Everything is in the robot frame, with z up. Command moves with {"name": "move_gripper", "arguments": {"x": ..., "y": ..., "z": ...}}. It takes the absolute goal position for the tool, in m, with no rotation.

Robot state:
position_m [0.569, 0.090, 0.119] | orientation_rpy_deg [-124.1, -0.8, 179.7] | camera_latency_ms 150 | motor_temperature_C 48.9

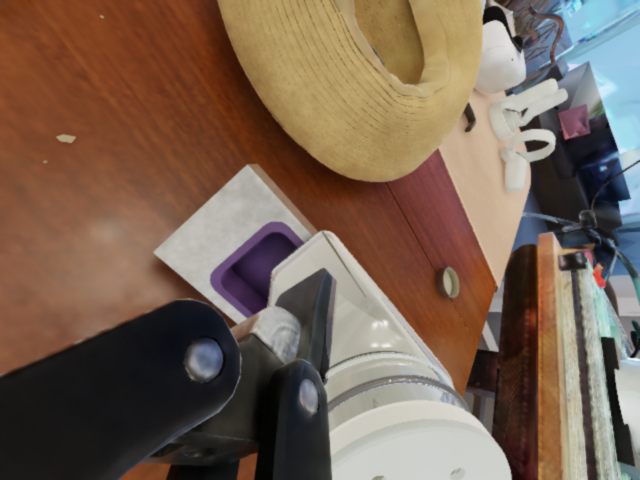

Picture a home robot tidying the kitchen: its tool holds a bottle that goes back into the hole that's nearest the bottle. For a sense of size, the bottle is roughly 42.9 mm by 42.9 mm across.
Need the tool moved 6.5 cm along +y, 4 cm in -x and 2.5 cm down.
{"name": "move_gripper", "arguments": {"x": 0.529, "y": 0.155, "z": 0.094}}
